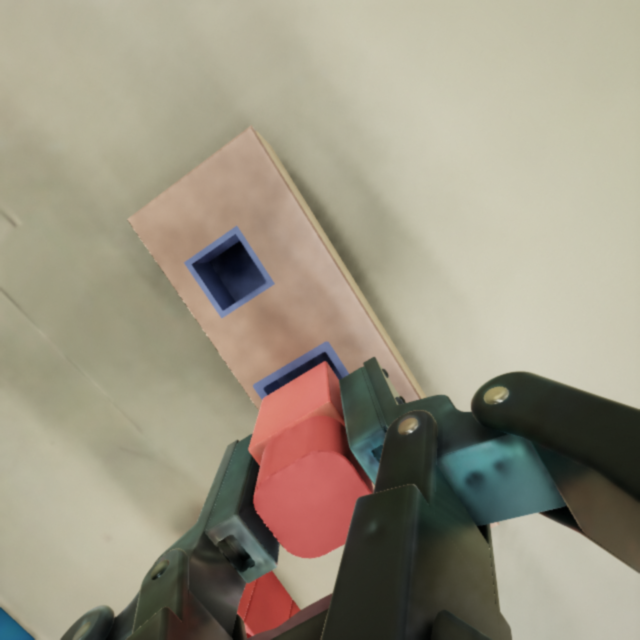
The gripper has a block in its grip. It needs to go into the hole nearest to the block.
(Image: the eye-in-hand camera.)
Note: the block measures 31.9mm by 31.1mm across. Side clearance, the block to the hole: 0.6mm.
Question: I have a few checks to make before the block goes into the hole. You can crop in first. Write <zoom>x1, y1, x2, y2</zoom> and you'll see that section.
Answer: <zoom>190, 280, 410, 500</zoom>
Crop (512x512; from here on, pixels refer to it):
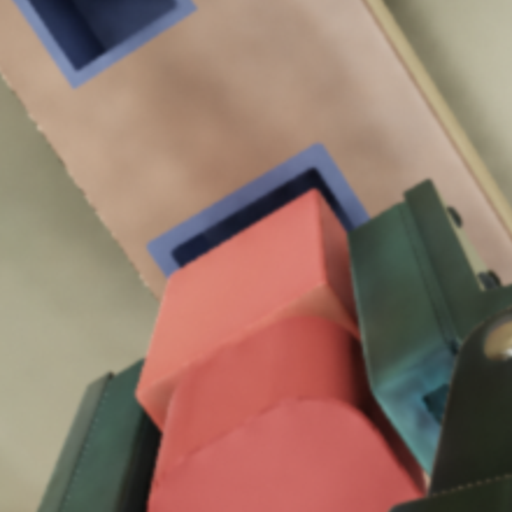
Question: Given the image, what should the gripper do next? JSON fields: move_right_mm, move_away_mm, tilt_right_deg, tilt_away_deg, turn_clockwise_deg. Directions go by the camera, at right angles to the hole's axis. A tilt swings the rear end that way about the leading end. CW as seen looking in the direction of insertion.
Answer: {"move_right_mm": -1.0, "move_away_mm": -1.4, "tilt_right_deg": -7, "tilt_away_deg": 1, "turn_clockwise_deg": -1}
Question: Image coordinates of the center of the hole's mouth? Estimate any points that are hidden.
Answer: (289, 282)
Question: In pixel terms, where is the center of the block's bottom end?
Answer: (289, 302)
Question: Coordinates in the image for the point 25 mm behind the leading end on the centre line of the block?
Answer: (290, 375)
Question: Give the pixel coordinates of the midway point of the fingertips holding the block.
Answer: (284, 330)
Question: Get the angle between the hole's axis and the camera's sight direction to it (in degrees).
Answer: 25
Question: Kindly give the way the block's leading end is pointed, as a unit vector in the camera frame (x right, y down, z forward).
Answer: [-0.02, -0.22, 0.98]
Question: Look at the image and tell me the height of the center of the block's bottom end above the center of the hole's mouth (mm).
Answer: 5.0
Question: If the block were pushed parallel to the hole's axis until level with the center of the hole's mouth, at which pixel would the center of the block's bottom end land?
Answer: (292, 290)
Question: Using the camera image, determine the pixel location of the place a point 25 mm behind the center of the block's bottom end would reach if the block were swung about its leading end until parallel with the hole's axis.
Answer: (270, 373)
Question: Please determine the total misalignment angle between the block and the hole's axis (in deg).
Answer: 7
